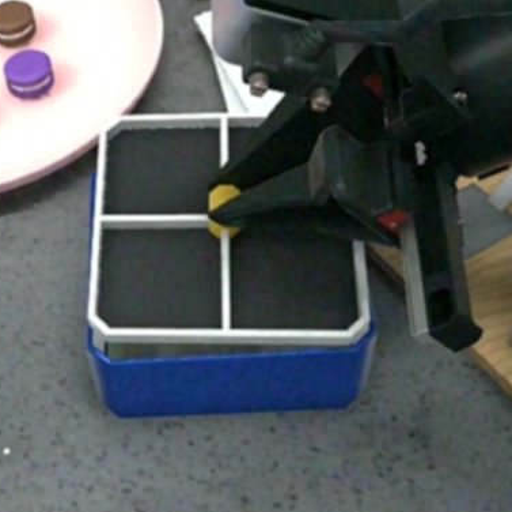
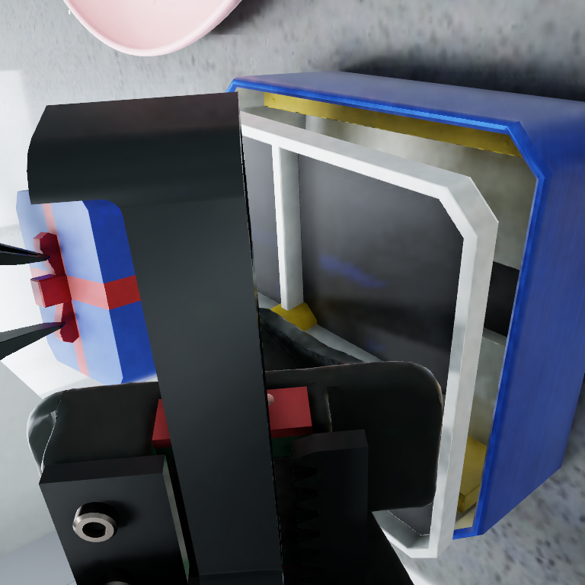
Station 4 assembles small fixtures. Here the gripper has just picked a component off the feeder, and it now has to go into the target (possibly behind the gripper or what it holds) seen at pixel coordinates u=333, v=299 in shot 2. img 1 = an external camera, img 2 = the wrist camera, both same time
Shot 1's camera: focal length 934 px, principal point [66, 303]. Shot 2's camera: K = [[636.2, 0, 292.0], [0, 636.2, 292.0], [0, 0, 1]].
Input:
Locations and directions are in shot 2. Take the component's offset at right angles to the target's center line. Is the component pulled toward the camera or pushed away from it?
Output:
pulled
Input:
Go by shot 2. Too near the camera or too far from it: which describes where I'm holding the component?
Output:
Too near the camera.
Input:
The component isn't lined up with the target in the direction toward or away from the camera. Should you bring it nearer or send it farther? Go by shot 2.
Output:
Farther
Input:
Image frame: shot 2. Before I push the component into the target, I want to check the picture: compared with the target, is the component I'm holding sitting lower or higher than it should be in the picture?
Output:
lower
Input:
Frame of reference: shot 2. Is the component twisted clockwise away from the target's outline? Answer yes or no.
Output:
Yes
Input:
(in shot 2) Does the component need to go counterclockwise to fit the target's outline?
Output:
Yes
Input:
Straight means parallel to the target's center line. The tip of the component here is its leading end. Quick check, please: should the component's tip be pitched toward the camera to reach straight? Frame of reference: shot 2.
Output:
No
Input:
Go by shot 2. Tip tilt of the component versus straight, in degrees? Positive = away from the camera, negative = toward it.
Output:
-3°
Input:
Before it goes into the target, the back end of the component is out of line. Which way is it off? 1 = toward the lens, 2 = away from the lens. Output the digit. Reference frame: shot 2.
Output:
2
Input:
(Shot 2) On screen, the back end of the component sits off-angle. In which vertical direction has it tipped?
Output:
Down
